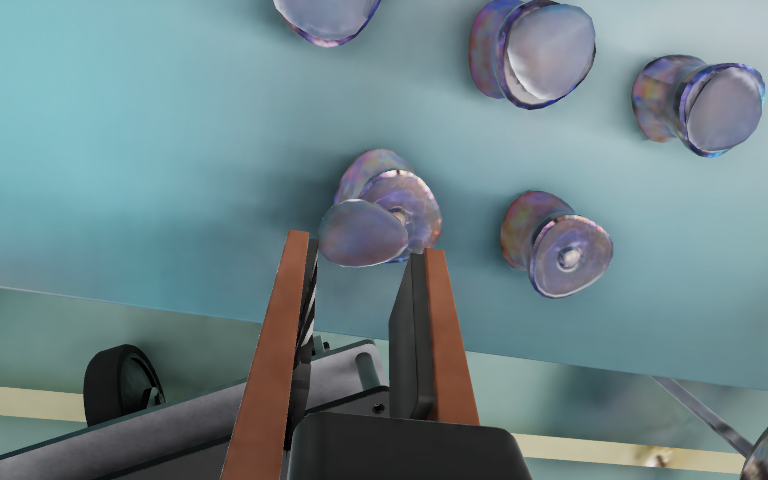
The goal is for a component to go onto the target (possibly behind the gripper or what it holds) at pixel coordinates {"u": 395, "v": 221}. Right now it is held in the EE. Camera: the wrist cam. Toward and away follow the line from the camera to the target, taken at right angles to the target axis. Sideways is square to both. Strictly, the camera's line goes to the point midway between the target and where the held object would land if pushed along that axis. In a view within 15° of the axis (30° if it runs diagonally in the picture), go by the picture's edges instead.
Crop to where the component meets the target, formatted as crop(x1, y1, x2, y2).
crop(230, 90, 500, 360)
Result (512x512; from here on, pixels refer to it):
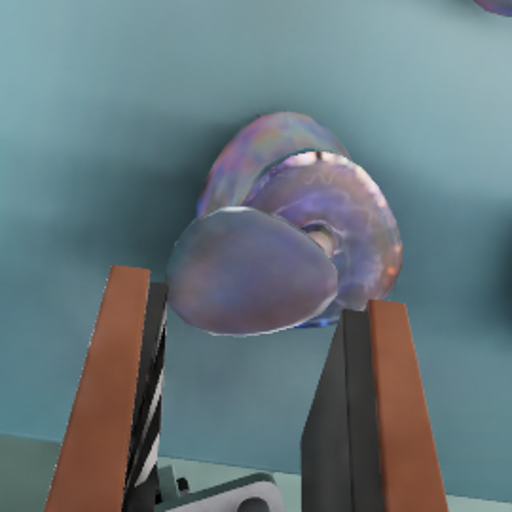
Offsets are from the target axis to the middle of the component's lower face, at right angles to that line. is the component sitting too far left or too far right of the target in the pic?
too far left
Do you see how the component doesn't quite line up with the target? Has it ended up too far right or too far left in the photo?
It's ended up too far left.
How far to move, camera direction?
4.1 mm away from the camera.
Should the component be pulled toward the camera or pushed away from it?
pushed
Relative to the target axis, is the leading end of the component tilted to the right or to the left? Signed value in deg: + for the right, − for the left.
+19
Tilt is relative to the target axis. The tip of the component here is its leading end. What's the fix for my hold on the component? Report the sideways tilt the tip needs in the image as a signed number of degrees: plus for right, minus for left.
-19°
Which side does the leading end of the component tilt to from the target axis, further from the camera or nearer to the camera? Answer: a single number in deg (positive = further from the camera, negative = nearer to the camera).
-16
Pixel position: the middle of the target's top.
(313, 249)
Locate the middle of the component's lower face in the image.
(248, 272)
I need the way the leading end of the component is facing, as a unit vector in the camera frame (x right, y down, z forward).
[-0.01, -0.70, 0.71]
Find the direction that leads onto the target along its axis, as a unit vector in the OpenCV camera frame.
[-0.20, -0.37, 0.91]
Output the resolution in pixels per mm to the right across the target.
8.2
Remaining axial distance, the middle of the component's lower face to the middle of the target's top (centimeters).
0.61 cm
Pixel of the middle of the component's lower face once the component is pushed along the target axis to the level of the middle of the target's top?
(239, 254)
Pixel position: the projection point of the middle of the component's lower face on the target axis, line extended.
(324, 267)
